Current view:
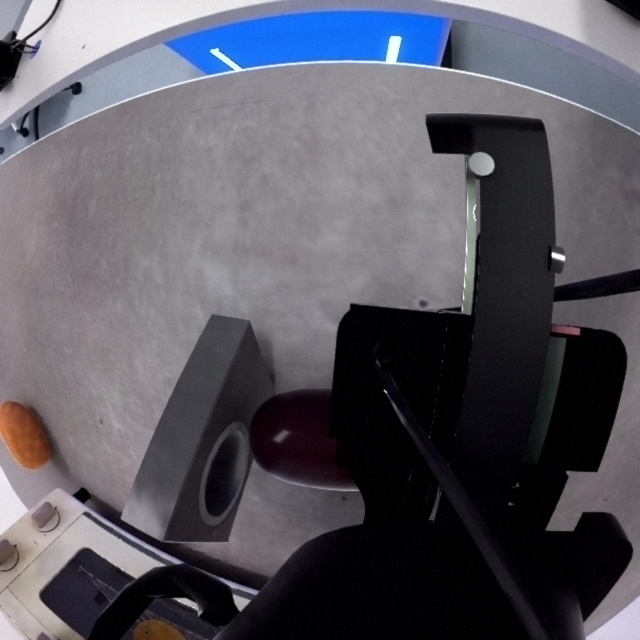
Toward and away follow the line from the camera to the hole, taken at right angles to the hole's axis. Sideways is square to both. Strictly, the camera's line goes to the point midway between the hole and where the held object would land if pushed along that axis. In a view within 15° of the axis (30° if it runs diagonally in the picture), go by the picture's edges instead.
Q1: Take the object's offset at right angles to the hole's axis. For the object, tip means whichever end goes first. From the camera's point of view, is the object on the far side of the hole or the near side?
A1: The far side
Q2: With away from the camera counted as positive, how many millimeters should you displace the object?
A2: -2.8 mm
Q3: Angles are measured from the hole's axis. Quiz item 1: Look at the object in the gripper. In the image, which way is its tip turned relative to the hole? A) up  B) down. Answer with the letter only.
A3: B
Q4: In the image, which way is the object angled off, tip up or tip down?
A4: Tip down
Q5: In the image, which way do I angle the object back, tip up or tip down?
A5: Tip up
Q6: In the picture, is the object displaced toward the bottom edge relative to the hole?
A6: No
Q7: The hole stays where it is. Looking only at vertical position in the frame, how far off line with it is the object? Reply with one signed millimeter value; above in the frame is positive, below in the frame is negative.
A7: +22.0 mm
